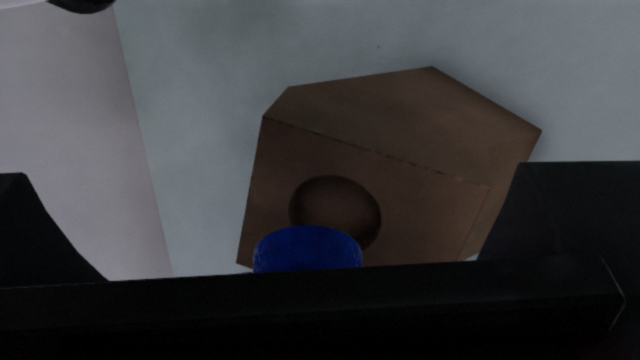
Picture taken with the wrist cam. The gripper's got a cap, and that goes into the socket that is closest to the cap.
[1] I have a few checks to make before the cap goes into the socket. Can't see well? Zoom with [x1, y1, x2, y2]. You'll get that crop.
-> [160, 10, 490, 340]
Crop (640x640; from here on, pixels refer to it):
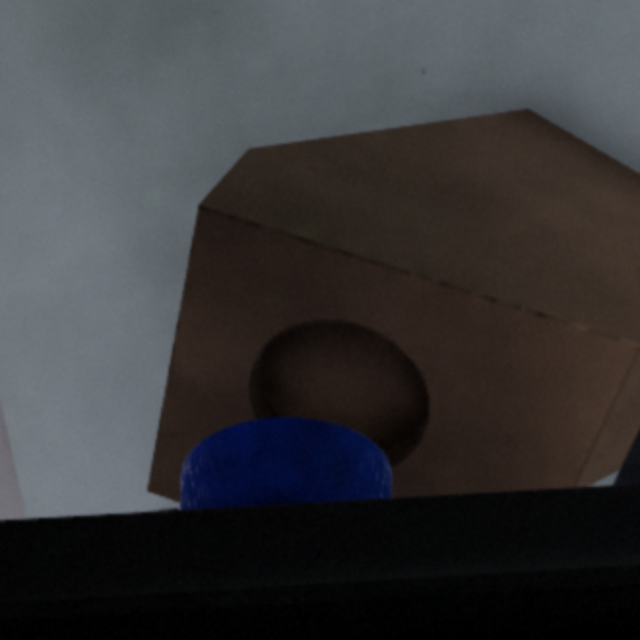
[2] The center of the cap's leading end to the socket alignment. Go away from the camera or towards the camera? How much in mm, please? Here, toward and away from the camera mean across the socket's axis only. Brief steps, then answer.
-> Leading end at x=286, y=477, socket at x=337, y=401
Gap along the axis ≈ 34.3 mm
Pushed straight in, it lands at x=336, y=360
Its miss has a component of 37.6 px towards the camera
Scale that way ≈ 4.72 px/mm
Offset = 37.6 / 4.72 = 8.0 mm
Answer: Away, 8.0 mm
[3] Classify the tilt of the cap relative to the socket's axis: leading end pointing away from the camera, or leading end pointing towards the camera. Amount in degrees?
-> Towards, 16°
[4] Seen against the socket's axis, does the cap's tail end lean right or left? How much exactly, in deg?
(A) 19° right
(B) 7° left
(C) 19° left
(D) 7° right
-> A
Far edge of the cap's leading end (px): x=257, y=528
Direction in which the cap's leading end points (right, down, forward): [-0.01, -0.76, 0.65]
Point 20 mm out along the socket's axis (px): x=311, y=467
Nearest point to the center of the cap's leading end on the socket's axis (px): x=289, y=523
